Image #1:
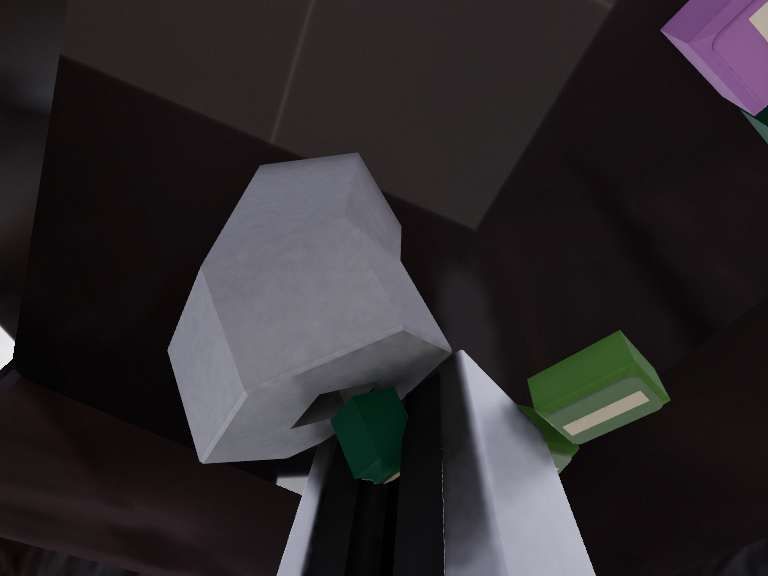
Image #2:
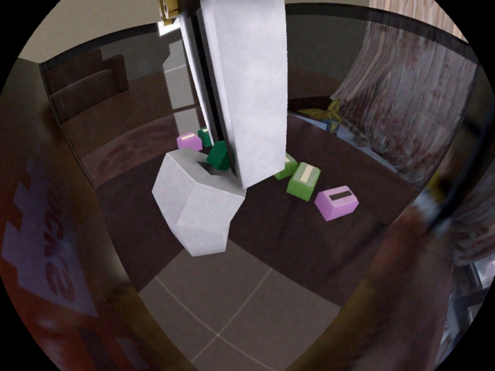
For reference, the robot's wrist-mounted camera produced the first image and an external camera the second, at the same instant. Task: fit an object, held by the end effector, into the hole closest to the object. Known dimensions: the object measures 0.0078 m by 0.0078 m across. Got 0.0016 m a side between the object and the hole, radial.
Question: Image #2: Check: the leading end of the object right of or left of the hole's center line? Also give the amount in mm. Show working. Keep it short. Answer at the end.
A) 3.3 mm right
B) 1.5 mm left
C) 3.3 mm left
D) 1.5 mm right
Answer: Leading end at [216, 165], hole at [211, 168]
Gap along the axis ≈ 1.2 mm
Pushed straight in, it lands at [215, 167]
Its miss has a component of 3.3 px right
Scale that way ≈ 2.24 px/mm
Offset = 3.3 / 2.24 = 1.5 mm
Answer: D
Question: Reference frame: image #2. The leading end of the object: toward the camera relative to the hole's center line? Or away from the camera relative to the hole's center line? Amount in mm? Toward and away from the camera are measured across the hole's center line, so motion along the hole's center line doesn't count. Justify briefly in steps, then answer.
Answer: Image #2: leading end at [216, 165], hole at [211, 168]
Image #1: leading end at [361, 403], hole at [335, 404]
Let g be the gap along the axis, d the offset away from image #2's camera, and s the offset to the right in image #2
s ≈ 1.5 mm
In image #2 it looks 2.3 mm out along the axis: 0.95 g + 0.31 d = 2.3
In image #1 it looks 3.8 mm across the axis (right is positive): 1.0 d + 0.03 s = 3.8
Solving: g = 1.2 mm, d = 3.8 mm
Answer: 3.8 mm away
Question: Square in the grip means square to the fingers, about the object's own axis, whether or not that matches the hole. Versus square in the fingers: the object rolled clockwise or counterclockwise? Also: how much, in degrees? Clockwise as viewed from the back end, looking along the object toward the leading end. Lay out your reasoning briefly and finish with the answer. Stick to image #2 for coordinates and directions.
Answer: Across its leading end, its midline runs from [211, 161] to [222, 170]
Square in the fingers, that would run from [213, 161] to [220, 169]
So it's rolled about 21° counterclockwise
Answer: 21 degrees counterclockwise
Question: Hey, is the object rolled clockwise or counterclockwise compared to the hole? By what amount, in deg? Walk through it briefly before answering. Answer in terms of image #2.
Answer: Across its leading end, its midline runs from [211, 161] to [222, 170]
Matched to the hole, that would run from [211, 161] to [222, 170]
So it's rolled about 0°
Answer: 0 degrees
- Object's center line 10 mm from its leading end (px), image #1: [389, 464]
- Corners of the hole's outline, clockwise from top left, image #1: [319, 394], [380, 380], [348, 413], [290, 429]
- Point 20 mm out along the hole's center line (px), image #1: [393, 537]
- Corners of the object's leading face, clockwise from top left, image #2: [205, 160], [216, 161], [227, 170], [216, 169]
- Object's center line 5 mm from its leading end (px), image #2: [221, 156]
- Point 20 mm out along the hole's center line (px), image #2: [233, 127]
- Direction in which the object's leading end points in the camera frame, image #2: [-0.50, 0.81, 0.30]
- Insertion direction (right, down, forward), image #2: [-0.50, 0.81, 0.29]
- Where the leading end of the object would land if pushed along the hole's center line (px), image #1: [358, 396]
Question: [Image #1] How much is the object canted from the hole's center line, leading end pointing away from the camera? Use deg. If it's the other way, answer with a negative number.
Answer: 0
